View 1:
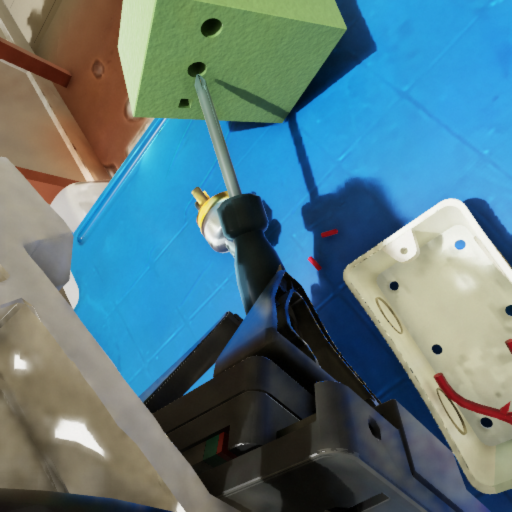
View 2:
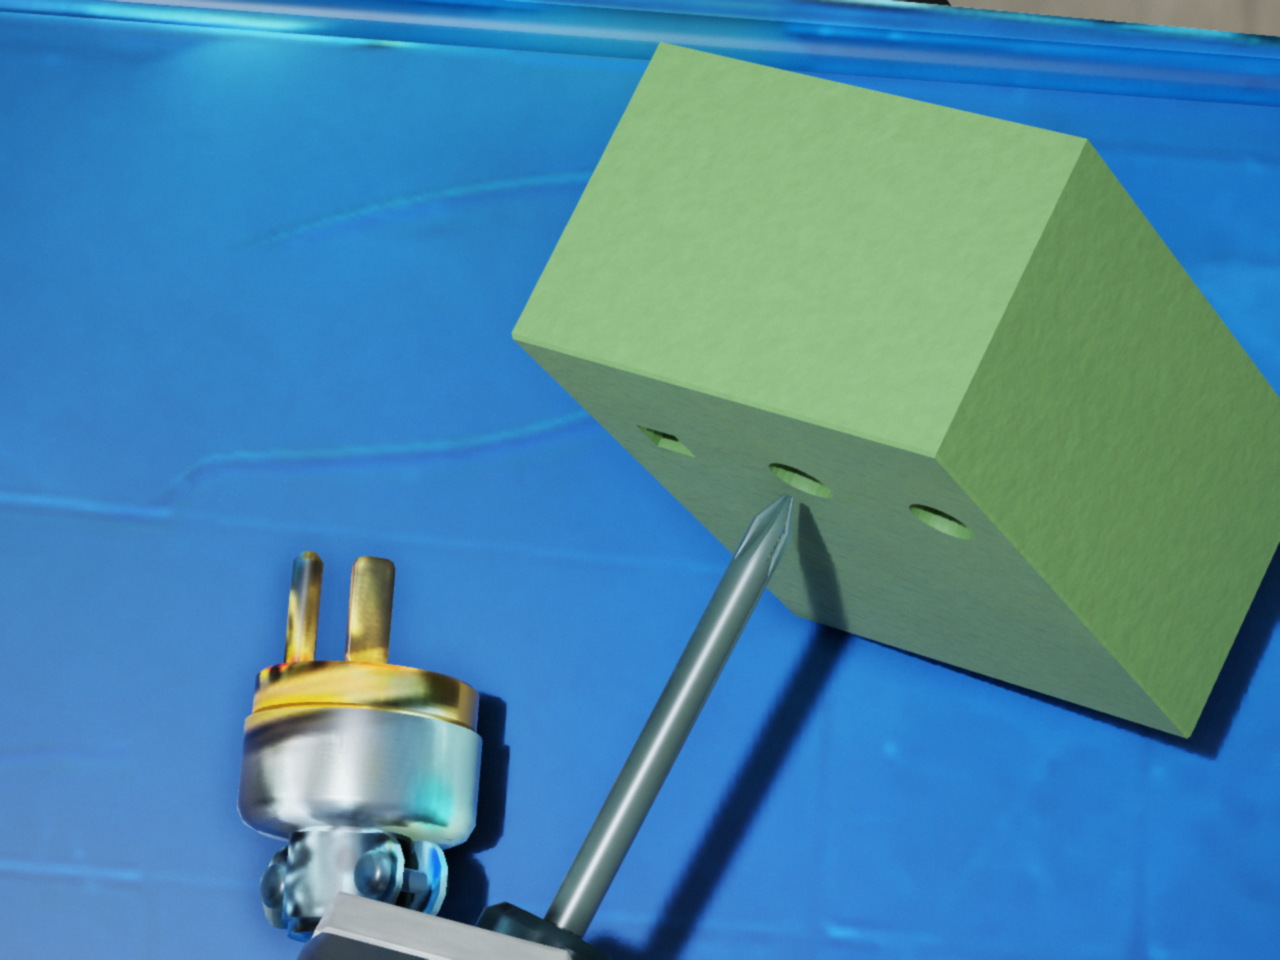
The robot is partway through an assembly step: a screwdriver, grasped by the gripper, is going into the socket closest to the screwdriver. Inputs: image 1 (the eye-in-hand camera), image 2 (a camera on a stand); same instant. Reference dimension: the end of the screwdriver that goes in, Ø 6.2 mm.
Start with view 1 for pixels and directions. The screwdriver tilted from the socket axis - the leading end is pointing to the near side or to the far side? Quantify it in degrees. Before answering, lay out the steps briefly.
If it were straight, the screwdriver would be seen about 48° from end-on
It's seen about 54° from end-on
Its rear end leans 54 - 48 = 6° to the far side, so its leading end points to the near side
=> 6° to the near side

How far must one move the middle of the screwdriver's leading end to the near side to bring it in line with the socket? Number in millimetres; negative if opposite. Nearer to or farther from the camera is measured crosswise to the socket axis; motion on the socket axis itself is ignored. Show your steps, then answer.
View 1: leading end at x=197, y=74, socket at x=197, y=69
View 2: leading end at x=789, y=495, socket at x=800, y=480
Let g be the gap along the axis, d the offset away from view 1's camera, and s the offset to the right in view 1
s ≈ -0.5 mm
In view 1 it looks 2.1 mm out along the axis: 0.74 g + 0.67 d = 2.1
In view 2 it looks 2.6 mm out along the axis: 0.97 g + 0.22 d + 0.12 s = 2.6
Solving: g = 2.7 mm, d = 0.1 mm
=> 0.1

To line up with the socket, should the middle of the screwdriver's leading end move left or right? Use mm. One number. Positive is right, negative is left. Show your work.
Leading end at x=197, y=74, socket at x=197, y=69
Gap along the axis ≈ 2.7 mm
Pushed straight in, it lands at x=196, y=70
Its miss has a component of 1.1 px left
Scale that way ≈ 2.01 px/mm
Offset = 1.1 / 2.01 = 0.5 mm
=> 0.5

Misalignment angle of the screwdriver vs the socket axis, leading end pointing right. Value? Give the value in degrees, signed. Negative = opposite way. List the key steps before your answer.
Leading end at x=197, y=74
50 mm back along its center line: x=226, y=165
If it were straight, that would be at x=222, y=161
The difference has a component of 2.6 px right
At about 2.14 px/mm, that's 2.6 / 2.14 = 1.2 mm
Its rear end leans asin(1.2 / 50) = 1° that way, so its leading end points left
=> -1
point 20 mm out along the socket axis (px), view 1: x=206, y=102
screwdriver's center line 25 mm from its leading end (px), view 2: x=707, y=652
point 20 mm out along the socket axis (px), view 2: x=740, y=605
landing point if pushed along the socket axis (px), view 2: x=797, y=478
